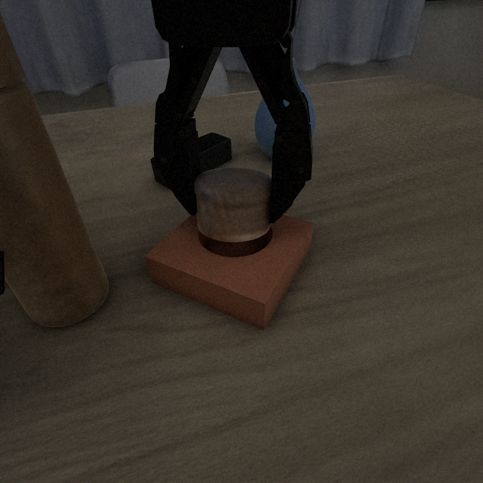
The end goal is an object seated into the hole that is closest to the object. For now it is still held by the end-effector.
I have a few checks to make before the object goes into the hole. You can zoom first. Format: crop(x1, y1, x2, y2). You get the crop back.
crop(150, 130, 290, 270)
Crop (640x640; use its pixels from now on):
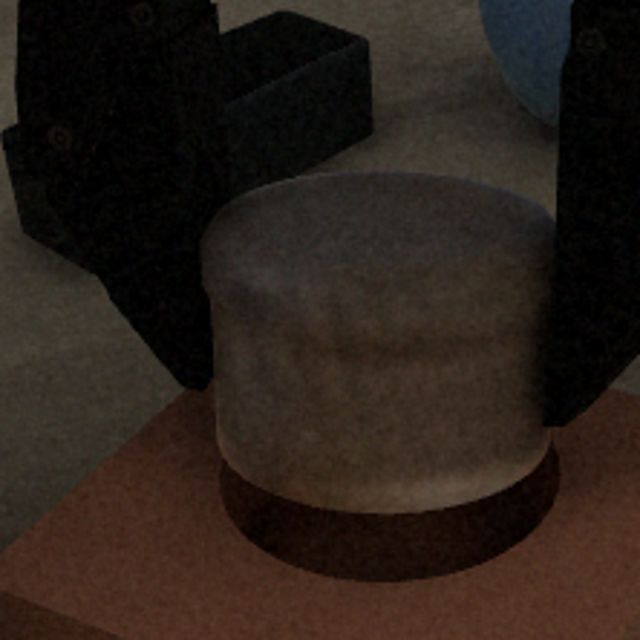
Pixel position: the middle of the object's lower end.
(384, 433)
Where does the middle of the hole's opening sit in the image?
(389, 468)
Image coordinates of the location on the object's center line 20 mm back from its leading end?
(383, 339)
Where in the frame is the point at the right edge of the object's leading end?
(549, 432)
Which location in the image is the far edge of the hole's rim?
(385, 372)
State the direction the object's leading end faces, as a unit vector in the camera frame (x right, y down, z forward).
[-0.01, 0.86, 0.51]
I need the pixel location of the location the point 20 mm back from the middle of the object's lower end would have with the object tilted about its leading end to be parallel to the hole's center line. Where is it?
(380, 347)
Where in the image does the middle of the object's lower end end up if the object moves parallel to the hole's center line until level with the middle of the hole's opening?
(385, 464)
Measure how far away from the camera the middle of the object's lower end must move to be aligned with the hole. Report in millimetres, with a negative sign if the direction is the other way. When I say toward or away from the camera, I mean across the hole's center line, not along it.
-1.2
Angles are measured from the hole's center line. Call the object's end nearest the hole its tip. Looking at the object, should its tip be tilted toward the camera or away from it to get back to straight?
away
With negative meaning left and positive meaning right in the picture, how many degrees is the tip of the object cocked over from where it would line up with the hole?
-2°
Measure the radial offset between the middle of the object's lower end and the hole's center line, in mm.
1.4
